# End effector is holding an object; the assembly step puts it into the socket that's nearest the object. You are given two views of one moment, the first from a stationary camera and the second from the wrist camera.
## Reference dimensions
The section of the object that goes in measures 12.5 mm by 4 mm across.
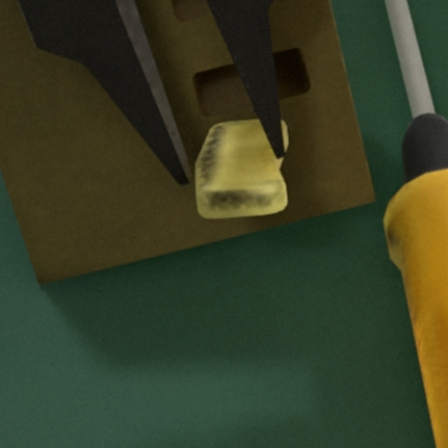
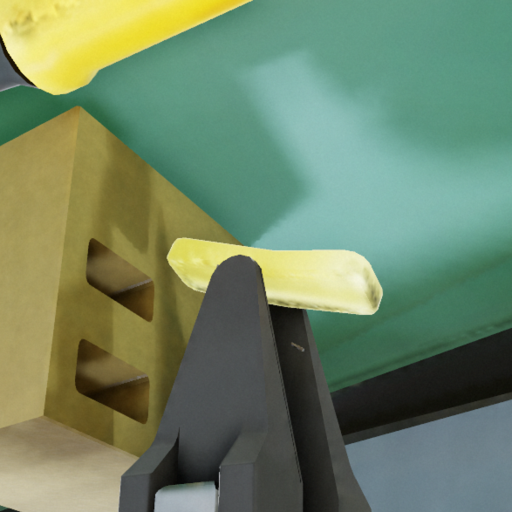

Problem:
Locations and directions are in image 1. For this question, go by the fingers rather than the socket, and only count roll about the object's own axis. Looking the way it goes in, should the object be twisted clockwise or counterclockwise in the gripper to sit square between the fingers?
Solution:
It should be twisted counterclockwise in the gripper.

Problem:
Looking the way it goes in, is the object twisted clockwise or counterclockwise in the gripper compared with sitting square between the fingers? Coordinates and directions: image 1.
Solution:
It's twisted clockwise in the gripper.

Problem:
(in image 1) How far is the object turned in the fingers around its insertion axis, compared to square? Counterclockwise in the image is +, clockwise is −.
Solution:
-11°

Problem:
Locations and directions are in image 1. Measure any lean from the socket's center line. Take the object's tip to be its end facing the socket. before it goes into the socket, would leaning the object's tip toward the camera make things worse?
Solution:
no

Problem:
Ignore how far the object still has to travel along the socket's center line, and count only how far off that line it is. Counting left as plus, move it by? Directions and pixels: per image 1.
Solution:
-2.2 mm

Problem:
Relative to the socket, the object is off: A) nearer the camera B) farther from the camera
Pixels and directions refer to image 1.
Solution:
B

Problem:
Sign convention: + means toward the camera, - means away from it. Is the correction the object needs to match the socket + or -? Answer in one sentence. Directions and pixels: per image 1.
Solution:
The correction is +.

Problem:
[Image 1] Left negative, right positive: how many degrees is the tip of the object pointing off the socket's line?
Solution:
7°

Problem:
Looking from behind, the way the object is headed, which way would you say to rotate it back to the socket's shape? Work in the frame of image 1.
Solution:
Counterclockwise.
